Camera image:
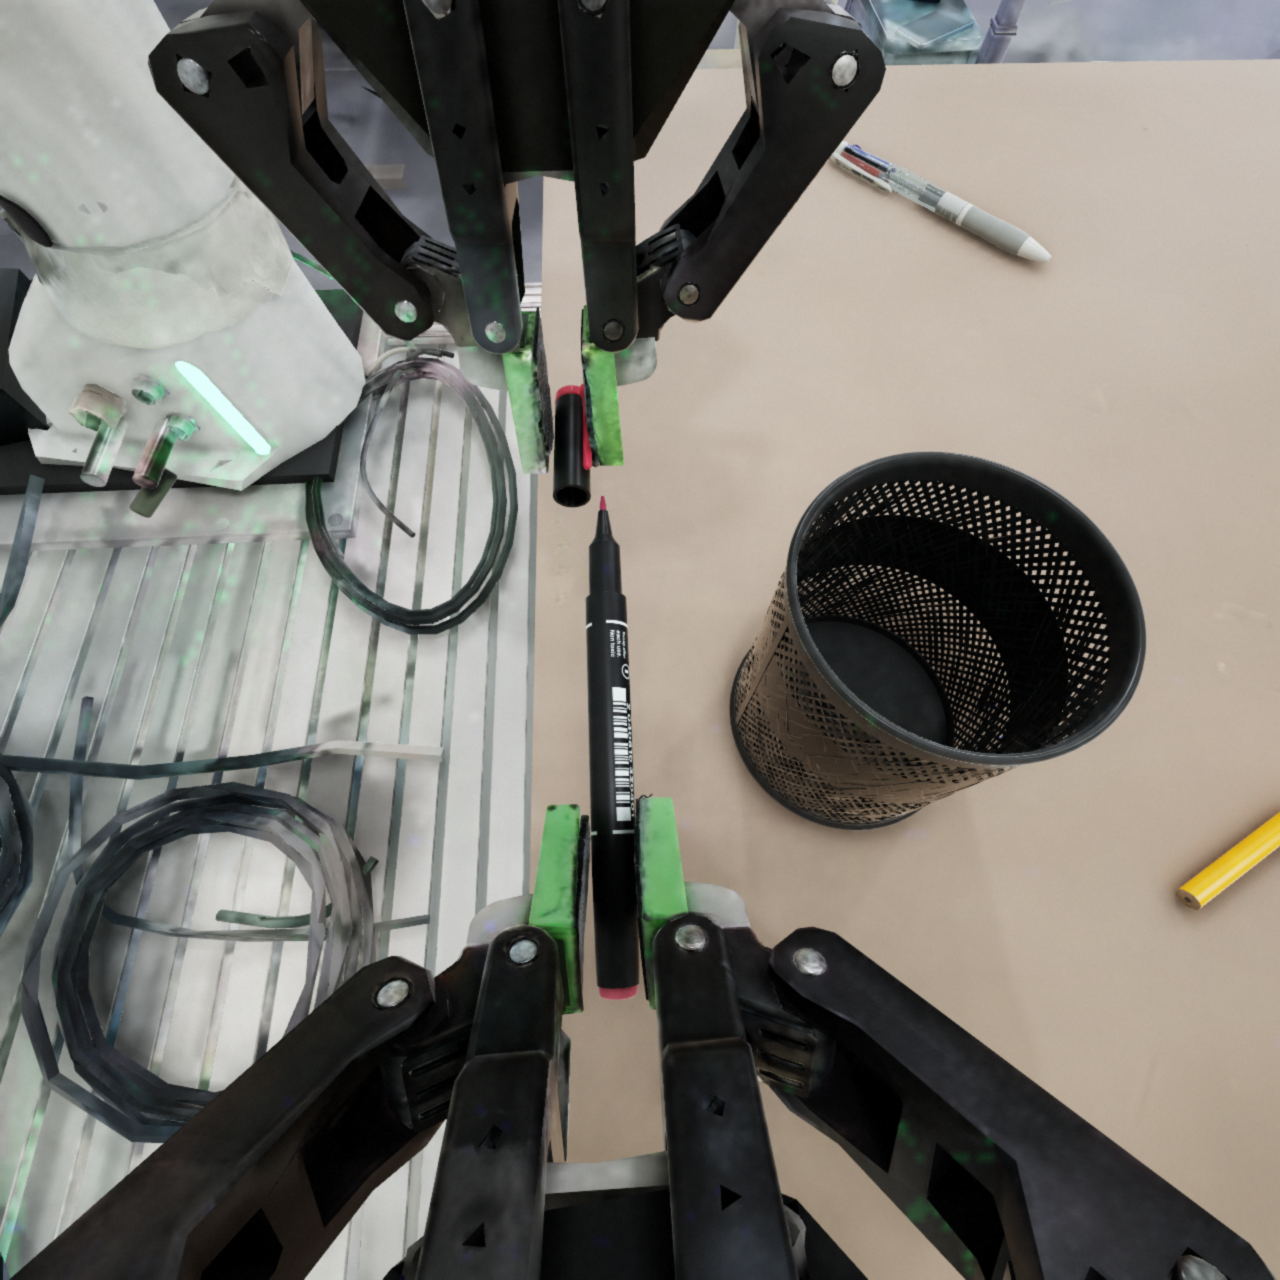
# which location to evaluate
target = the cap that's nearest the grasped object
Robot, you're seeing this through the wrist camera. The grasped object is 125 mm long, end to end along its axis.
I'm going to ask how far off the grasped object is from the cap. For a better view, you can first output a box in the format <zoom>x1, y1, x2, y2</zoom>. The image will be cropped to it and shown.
<zoom>510, 450, 690, 630</zoom>
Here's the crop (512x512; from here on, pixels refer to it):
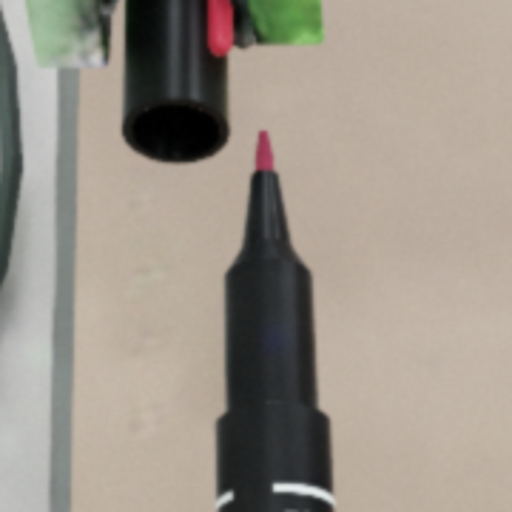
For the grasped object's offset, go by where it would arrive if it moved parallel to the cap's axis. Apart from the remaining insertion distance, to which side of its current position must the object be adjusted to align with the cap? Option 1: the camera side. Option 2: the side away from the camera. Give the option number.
2
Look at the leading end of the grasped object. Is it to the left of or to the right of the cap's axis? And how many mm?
8.7 mm right
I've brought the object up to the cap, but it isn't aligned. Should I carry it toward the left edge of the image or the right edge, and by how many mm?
The left edge, 8.7 mm
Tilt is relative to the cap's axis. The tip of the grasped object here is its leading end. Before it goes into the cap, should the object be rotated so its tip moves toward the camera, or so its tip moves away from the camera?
It should be rotated so its tip moves away from the camera.
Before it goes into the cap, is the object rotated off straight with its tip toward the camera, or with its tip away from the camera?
It's rotated with its tip toward the camera.
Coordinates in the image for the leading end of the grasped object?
(263, 130)
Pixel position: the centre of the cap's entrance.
(175, 132)
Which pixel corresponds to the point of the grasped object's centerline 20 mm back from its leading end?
(269, 316)
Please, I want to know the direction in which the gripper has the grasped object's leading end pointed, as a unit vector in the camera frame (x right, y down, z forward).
[-0.05, -0.95, 0.31]
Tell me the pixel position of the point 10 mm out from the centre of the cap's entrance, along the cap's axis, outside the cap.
(175, 215)
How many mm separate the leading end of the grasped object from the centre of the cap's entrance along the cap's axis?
2.9 mm
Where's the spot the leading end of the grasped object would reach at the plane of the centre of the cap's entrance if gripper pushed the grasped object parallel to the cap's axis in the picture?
(262, 106)
